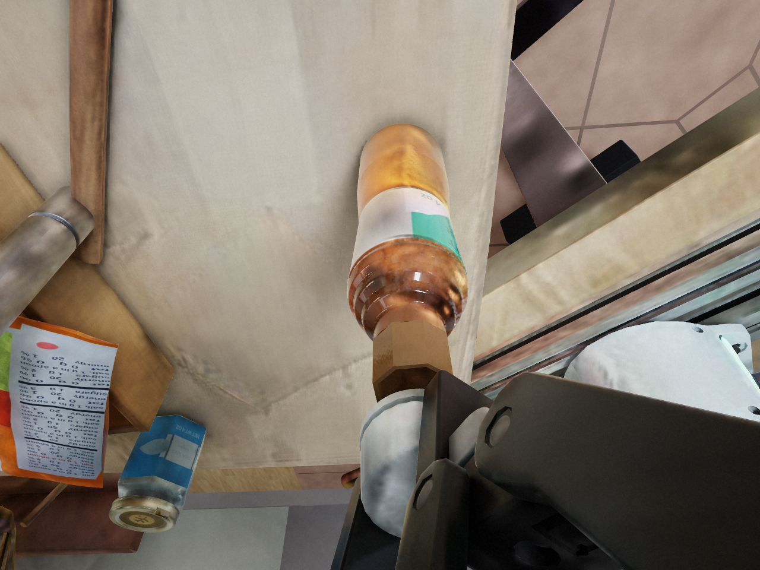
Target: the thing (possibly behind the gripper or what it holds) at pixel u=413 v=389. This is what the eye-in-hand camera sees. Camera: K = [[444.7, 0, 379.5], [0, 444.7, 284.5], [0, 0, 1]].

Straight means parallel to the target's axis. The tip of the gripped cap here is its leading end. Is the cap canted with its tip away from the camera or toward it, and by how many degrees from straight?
Tip away from the camera, 20°

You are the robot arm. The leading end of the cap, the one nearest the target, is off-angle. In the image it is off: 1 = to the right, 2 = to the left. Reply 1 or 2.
2

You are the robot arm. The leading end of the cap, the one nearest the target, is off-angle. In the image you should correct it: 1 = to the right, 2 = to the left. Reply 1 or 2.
1

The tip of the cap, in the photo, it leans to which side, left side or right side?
left
